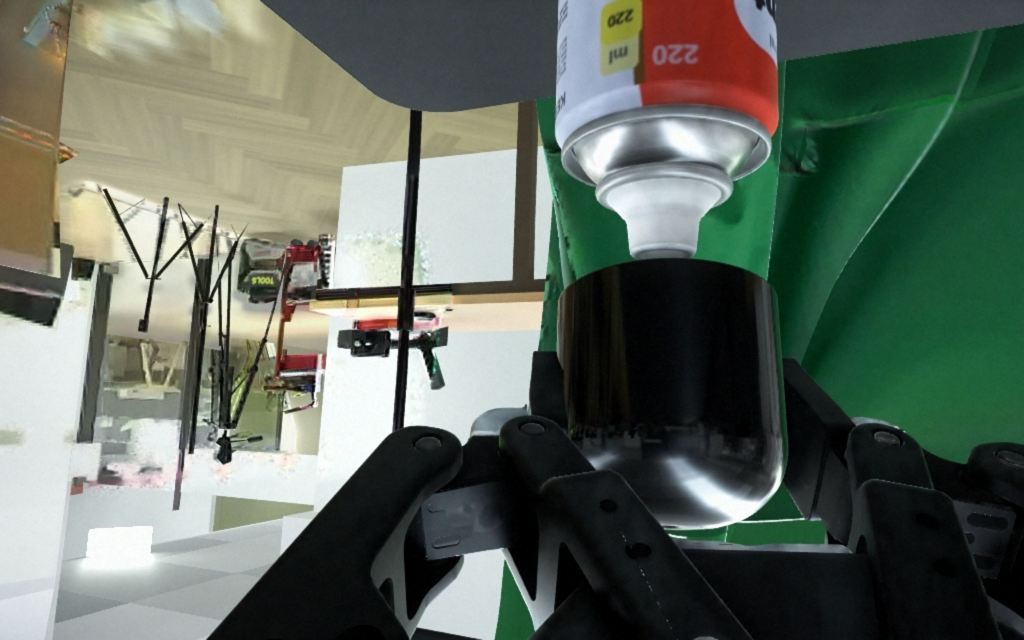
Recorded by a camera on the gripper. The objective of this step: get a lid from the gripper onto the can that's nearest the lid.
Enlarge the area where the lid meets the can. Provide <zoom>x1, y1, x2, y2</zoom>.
<zoom>480, 150, 870, 540</zoom>
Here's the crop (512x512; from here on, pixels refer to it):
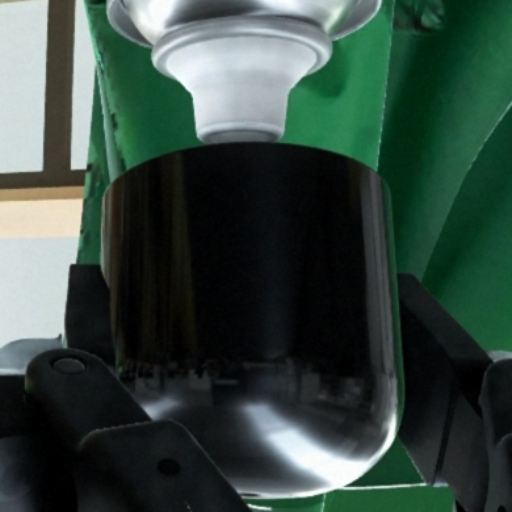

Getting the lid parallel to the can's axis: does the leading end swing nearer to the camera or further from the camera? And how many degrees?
15 deg nearer

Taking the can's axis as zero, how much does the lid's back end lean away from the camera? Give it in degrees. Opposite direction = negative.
-15

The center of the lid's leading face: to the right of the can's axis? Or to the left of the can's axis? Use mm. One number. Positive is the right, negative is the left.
0.3

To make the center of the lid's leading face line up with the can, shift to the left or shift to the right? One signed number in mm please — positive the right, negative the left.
-0.3

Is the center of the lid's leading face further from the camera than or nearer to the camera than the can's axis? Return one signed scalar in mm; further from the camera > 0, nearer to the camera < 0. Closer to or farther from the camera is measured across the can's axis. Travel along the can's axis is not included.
10.3

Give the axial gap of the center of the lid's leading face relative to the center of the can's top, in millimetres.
10.9

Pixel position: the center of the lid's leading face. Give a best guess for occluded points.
(241, 207)

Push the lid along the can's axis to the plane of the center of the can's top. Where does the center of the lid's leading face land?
(241, 151)

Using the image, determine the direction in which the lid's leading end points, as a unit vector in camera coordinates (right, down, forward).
[0.07, -0.92, 0.39]

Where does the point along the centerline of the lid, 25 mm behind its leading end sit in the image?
(244, 333)

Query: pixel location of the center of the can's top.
(239, 138)
